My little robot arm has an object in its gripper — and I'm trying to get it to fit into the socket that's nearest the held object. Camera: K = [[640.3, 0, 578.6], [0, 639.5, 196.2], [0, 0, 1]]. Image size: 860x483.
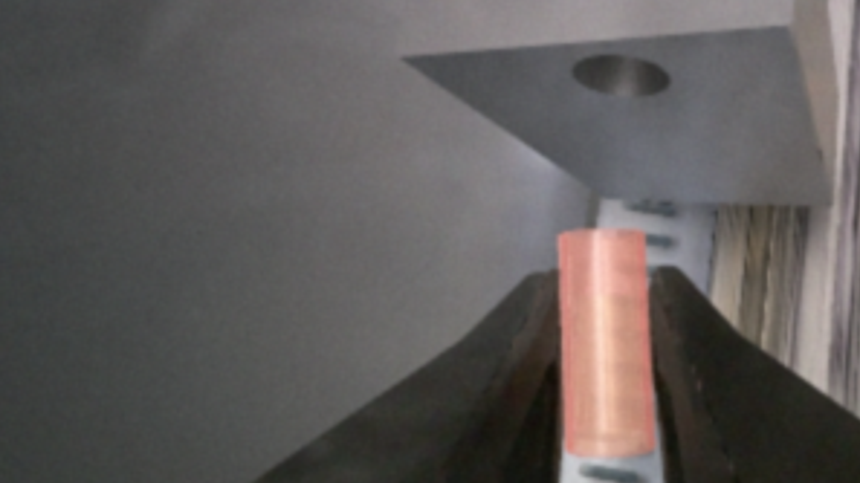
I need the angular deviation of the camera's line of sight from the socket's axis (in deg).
66.3
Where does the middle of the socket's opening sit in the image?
x=620, y=77
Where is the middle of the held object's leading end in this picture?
x=601, y=233
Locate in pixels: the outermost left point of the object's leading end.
x=557, y=235
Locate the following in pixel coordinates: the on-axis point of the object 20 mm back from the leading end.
x=606, y=352
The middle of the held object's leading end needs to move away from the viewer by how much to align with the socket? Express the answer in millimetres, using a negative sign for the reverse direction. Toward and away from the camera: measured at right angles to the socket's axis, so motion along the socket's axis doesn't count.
2.2
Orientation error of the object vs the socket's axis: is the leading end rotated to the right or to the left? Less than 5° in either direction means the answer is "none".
left
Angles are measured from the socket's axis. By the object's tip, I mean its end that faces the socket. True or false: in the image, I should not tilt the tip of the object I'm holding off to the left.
True
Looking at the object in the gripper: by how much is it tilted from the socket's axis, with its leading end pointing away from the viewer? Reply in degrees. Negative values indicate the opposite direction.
-3.1
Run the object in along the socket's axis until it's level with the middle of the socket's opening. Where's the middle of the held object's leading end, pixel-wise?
x=622, y=72
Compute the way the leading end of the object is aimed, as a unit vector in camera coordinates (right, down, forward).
[-0.03, -0.98, 0.17]
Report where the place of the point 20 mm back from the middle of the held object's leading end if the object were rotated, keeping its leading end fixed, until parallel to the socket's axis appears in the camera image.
x=586, y=352
